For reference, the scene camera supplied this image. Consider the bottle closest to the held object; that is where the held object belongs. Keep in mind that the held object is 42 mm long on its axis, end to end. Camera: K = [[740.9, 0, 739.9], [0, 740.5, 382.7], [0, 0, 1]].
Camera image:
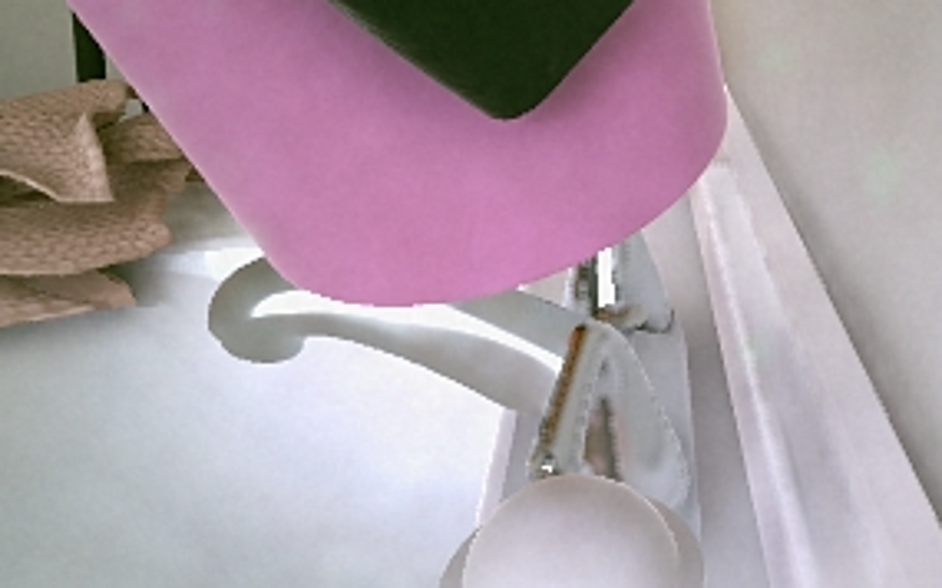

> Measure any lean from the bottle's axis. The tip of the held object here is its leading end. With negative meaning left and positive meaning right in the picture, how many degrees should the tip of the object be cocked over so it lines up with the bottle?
-13°
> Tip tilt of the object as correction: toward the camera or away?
As correction, the tip should be tilted 10° toward the camera.
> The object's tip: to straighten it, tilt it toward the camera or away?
Toward, by 10°.
